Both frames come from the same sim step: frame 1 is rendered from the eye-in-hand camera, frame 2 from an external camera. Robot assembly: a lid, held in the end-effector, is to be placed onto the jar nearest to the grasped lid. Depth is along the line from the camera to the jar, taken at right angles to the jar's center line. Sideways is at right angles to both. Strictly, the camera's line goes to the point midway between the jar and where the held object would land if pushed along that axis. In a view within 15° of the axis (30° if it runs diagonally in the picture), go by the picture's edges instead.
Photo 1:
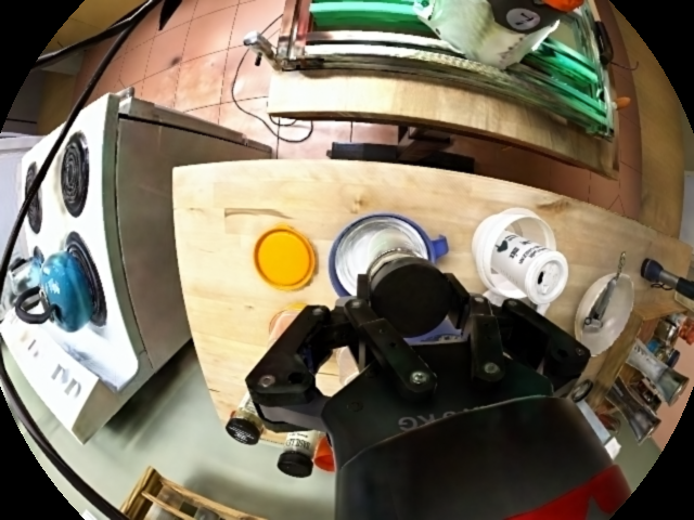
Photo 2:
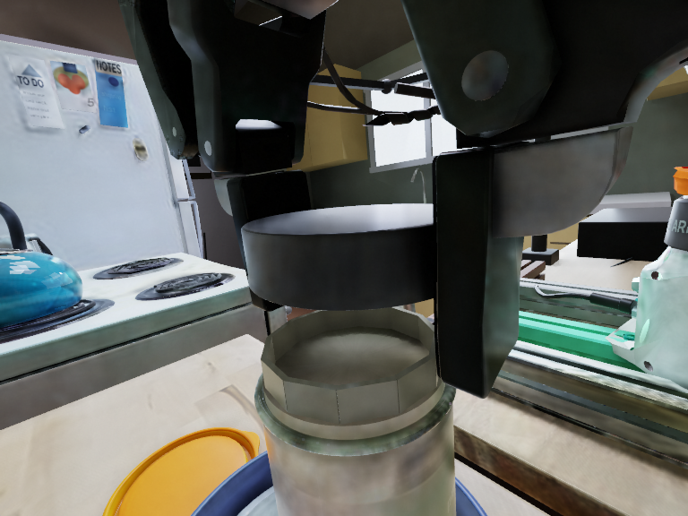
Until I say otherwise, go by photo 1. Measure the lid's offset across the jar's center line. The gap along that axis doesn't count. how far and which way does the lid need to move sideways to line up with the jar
4 mm left

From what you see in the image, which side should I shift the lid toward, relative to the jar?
The left

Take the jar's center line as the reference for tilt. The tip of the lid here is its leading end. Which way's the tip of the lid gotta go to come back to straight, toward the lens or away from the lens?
Away

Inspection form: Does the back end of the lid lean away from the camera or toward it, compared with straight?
The back end leans 2° away from the camera.

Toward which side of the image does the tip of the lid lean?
Left

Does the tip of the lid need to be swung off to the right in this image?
Yes.

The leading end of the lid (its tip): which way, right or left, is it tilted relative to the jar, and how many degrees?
Left, 2°
